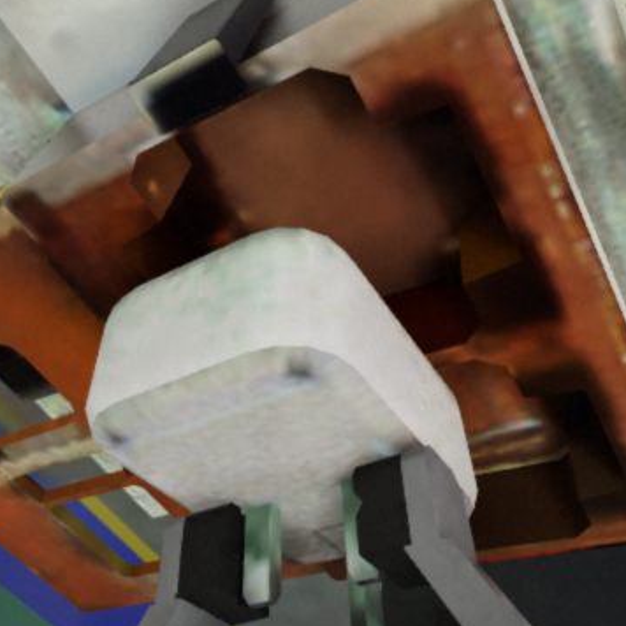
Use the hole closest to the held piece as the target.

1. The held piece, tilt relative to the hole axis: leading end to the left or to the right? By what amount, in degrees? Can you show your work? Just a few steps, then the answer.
Leading end at (292, 357)
50 mm back along its center line: (297, 588)
If it were straight, that would be at (247, 567)
The difference has a component of 53.6 px to the right
At about 5.83 px/mm, that's 53.6 / 5.83 = 9.2 mm
Its back end leans asin(9.2 / 50) = 11° that way, so its leading end points to the left
=> left, 11 degrees
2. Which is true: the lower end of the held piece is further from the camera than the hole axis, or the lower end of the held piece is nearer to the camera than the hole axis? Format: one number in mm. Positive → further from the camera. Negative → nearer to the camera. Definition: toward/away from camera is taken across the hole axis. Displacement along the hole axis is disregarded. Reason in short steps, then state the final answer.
Leading end at (292, 357), hole at (309, 254)
Gap along the axis ≈ 26.9 mm
Pushed straight in, it lands at (308, 283)
Its miss has a component of 29.2 px further from the camera
Scale that way ≈ 3.04 px/mm
Offset = 29.2 / 3.04 = 9.6 mm
=> +9.6
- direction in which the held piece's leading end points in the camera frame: [0.01, -0.68, 0.73]
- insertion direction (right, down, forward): [0.19, -0.58, 0.79]
